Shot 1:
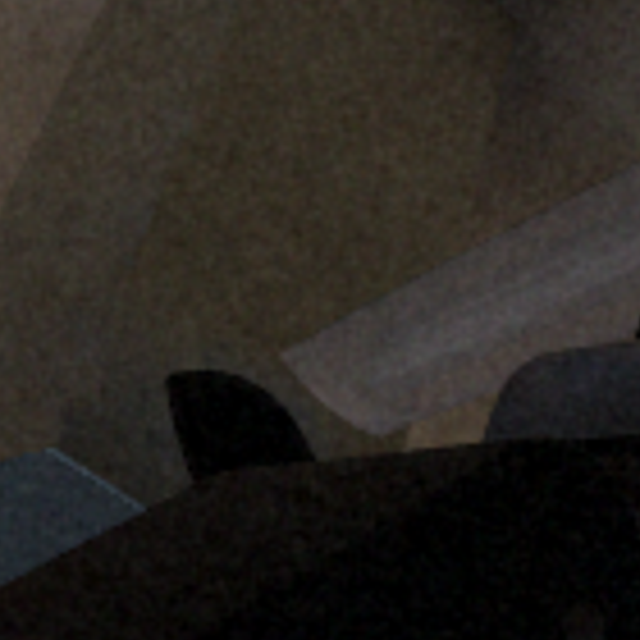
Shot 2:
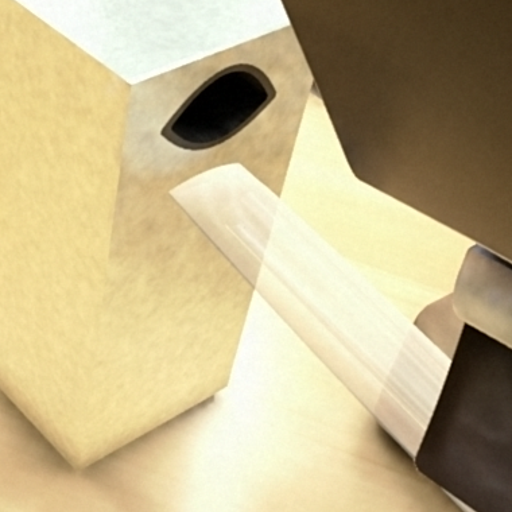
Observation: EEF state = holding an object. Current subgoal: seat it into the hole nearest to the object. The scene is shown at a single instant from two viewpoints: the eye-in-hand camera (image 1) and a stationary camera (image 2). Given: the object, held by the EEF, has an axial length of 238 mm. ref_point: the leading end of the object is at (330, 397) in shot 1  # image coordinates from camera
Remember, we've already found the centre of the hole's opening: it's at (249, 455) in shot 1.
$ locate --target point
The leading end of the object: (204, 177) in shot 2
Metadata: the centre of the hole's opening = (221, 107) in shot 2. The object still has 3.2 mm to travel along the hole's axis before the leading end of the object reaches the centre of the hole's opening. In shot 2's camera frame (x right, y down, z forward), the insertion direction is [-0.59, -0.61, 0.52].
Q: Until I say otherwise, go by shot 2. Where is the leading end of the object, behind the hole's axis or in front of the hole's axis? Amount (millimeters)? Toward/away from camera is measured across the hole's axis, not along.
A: Behind, 1.8 mm
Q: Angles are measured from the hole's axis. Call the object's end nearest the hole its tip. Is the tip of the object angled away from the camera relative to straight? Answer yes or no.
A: no
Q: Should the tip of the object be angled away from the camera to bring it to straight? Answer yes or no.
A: yes
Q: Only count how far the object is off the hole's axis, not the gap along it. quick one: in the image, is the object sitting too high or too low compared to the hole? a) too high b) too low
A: b
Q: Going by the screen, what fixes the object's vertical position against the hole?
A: Bring it higher
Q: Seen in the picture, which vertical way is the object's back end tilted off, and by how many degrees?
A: Down, 7°
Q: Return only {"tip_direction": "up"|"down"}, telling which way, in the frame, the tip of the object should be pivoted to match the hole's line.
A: {"tip_direction": "down"}
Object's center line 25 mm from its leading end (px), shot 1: (541, 297)
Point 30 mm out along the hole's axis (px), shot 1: (502, 390)
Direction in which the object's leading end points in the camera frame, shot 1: [-0.76, 0.46, 0.46]
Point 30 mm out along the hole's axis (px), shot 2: (395, 229)
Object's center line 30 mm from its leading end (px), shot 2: (360, 332)
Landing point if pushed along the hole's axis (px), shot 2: (188, 164)
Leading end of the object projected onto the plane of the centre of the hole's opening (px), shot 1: (306, 403)
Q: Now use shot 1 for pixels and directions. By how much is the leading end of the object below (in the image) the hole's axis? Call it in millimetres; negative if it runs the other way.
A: -3.1
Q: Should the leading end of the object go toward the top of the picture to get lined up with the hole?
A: No
